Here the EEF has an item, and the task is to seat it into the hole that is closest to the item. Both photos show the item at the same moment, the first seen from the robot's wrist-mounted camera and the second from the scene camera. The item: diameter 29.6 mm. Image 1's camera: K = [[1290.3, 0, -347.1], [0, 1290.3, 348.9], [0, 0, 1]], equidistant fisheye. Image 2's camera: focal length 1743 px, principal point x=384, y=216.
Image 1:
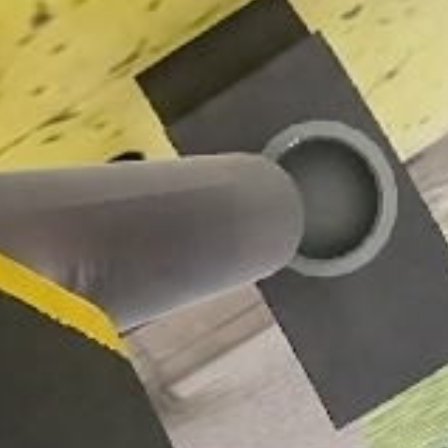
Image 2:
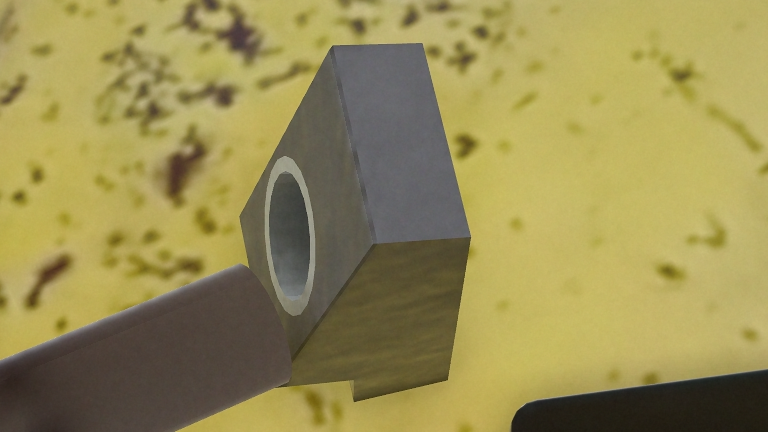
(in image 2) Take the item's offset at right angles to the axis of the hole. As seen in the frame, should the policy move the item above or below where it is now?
Above
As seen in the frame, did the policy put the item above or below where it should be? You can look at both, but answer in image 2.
Below
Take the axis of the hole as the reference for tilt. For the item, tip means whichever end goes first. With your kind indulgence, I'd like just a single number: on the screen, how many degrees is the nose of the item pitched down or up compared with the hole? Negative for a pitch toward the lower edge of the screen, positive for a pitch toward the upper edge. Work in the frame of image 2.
+17°
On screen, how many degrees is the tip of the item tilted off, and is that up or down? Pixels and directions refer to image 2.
17°, up
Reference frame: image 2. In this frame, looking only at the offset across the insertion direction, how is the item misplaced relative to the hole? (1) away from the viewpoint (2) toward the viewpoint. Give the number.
2
